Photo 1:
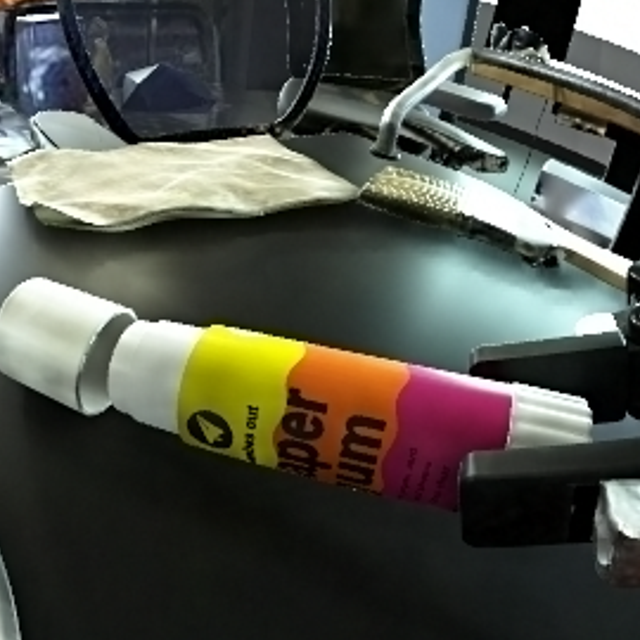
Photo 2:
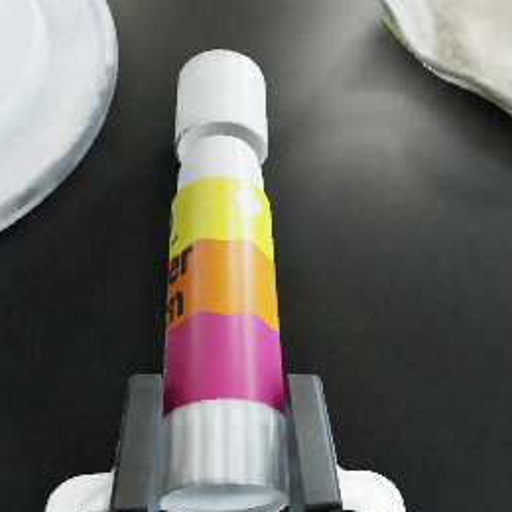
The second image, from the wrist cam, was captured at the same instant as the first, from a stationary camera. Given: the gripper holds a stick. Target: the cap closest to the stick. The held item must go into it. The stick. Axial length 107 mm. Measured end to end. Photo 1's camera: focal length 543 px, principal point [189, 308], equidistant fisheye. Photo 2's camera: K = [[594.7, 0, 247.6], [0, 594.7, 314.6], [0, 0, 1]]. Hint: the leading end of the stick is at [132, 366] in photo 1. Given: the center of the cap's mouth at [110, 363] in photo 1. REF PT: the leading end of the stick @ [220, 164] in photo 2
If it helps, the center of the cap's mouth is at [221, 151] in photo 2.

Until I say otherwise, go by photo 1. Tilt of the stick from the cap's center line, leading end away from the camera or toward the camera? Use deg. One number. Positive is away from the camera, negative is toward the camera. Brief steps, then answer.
If it were straight, the stick would be seen about 67° from end-on
It's seen about 61° from end-on
Its rear end leans 67 - 61 = 6° toward the camera, so its leading end points away from the camera
Final answer: +6
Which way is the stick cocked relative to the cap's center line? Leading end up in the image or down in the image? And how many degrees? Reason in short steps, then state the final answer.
Leading end at [132, 366]
50 mm back along its center line: [324, 413]
If it were straight, that would be at [318, 438]
The difference has a component of 24.5 px up in the image
At about 4.39 px/mm, that's 24.5 / 4.39 = 5.6 mm
Its rear end leans asin(5.6 / 50) = 6° that way, so its leading end points down in the image
Final answer: Down, 6°
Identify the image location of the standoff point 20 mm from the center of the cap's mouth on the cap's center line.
[177, 390]
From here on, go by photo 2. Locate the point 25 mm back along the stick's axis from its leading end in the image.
[221, 223]
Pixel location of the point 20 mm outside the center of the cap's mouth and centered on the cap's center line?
[220, 202]
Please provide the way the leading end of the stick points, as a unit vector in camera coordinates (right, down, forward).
[-0.03, -0.84, 0.55]
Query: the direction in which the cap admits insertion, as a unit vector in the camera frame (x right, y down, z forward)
[-0.01, -0.91, 0.42]
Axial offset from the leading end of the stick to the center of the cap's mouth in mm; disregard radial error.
7.1 mm
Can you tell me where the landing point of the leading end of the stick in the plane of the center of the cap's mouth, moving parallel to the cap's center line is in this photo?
[220, 146]
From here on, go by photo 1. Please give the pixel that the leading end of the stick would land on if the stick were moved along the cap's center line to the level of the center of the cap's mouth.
[109, 356]
